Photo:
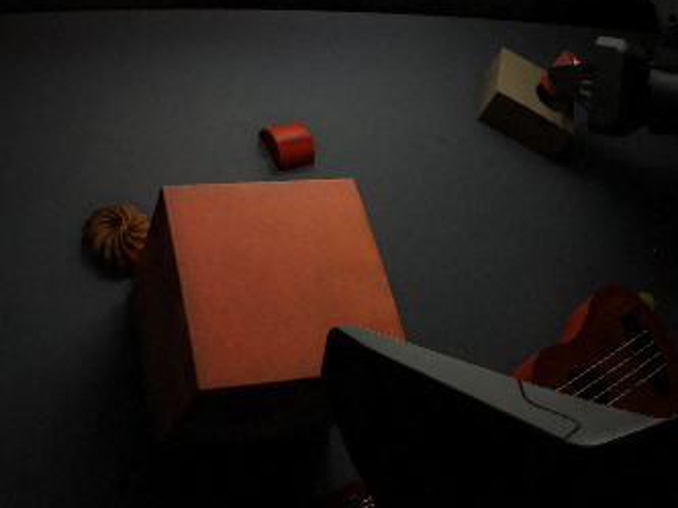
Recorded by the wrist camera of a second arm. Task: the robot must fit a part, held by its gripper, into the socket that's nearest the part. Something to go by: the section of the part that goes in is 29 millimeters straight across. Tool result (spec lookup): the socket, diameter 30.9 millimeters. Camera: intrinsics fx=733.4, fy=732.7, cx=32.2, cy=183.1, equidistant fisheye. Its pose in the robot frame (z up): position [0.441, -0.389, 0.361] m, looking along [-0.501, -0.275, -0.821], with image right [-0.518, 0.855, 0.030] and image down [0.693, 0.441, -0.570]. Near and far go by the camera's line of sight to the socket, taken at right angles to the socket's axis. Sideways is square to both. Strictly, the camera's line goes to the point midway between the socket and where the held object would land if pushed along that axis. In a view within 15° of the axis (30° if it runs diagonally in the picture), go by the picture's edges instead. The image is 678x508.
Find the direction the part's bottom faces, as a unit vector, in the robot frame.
[0.19, -0.18, -0.97]
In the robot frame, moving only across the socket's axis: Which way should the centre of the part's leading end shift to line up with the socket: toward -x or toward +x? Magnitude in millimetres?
Hard to tell from this view: probably between 4.0 mm -x and 8.0 mm +x. A closer look or another angle would help.
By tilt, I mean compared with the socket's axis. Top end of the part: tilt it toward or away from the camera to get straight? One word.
toward
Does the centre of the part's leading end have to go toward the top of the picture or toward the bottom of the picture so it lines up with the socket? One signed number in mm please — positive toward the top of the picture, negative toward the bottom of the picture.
-2.1
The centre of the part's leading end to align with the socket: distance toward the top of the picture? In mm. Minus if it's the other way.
-2.1
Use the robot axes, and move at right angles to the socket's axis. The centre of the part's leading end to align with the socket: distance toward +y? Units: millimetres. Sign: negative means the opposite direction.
1.6
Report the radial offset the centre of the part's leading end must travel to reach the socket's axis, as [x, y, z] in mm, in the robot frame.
[1.8, 1.6, 0.0]
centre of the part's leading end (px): [552, 90]
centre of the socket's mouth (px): [551, 97]
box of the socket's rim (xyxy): [535, 83, 566, 112]
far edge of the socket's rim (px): [557, 89]
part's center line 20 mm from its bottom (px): [568, 73]
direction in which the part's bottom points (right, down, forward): [-0.28, 0.60, 0.75]
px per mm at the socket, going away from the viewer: 0.7
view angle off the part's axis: 72°
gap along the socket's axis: 5.3 mm
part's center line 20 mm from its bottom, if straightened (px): [565, 74]
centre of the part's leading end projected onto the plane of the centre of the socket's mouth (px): [549, 95]
